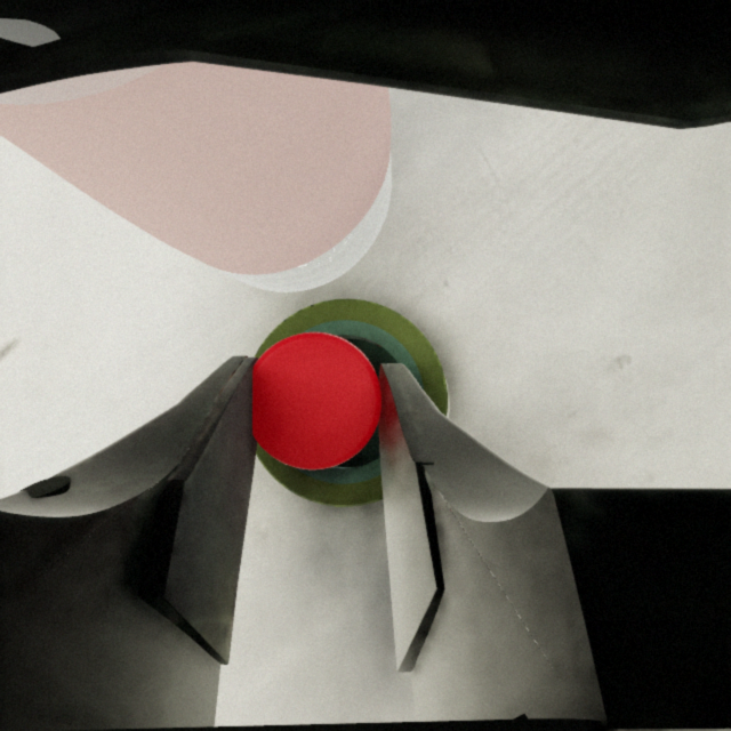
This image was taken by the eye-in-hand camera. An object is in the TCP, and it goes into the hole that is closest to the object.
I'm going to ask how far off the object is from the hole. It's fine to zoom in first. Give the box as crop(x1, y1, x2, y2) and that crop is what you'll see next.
crop(210, 250, 520, 560)
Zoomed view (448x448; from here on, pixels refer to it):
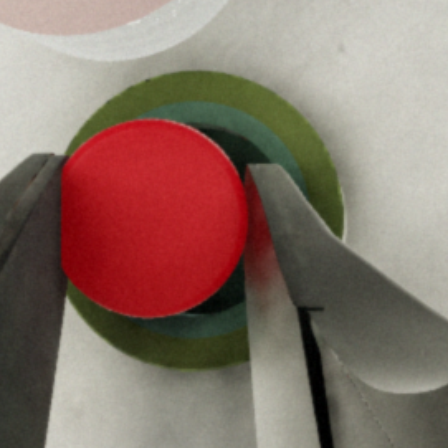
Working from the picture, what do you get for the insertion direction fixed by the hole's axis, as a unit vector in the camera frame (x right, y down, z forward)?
[0.15, 0.11, 0.98]
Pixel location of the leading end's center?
(151, 213)
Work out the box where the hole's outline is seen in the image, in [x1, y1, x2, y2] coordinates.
[98, 122, 287, 315]
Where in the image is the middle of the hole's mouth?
(191, 218)
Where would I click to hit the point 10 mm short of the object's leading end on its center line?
(148, 219)
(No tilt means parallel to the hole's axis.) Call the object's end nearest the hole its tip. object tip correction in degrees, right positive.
10
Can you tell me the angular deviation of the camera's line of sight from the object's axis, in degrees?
6 degrees
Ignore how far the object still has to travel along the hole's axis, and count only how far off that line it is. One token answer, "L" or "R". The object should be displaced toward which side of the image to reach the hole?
R
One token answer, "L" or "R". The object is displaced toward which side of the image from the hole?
L
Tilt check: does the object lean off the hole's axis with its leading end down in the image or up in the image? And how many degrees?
Up, 8 degrees
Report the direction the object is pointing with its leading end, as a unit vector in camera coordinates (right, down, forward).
[-0.03, -0.04, 1.00]
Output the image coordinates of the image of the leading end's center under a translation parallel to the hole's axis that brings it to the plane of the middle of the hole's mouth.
(167, 217)
